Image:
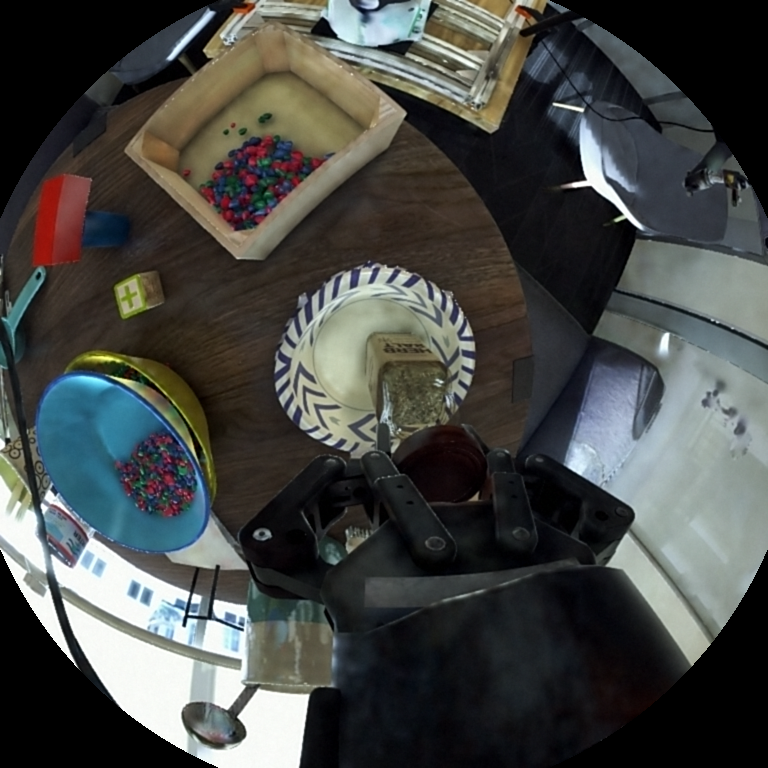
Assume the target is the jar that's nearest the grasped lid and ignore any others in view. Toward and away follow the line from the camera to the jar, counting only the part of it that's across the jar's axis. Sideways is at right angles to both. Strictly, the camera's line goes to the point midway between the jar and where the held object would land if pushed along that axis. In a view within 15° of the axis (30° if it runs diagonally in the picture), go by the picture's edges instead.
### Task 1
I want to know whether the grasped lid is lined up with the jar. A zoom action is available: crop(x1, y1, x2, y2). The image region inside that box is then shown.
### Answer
crop(360, 340, 540, 520)
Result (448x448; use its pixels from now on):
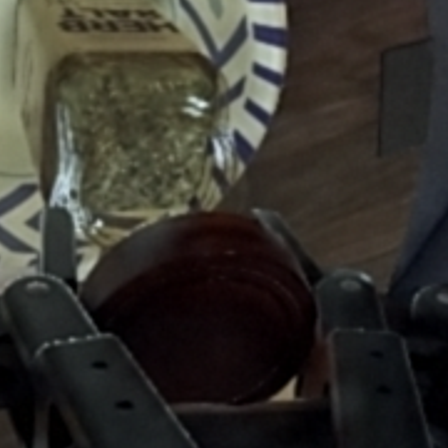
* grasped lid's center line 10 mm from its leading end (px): (200, 341)
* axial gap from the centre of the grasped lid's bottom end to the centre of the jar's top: 24 mm
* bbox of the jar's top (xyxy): [81, 124, 248, 275]
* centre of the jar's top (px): (167, 204)
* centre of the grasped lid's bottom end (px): (191, 305)
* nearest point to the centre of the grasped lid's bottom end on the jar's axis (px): (205, 273)
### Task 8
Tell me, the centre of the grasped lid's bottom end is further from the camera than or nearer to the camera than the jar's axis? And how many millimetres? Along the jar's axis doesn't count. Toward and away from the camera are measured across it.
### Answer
6 mm further
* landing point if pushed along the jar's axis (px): (155, 234)
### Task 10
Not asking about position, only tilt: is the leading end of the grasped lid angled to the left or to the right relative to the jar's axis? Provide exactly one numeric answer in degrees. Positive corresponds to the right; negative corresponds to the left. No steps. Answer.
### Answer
+8
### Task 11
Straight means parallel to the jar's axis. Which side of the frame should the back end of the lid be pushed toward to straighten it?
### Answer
Right
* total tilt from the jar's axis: 9°
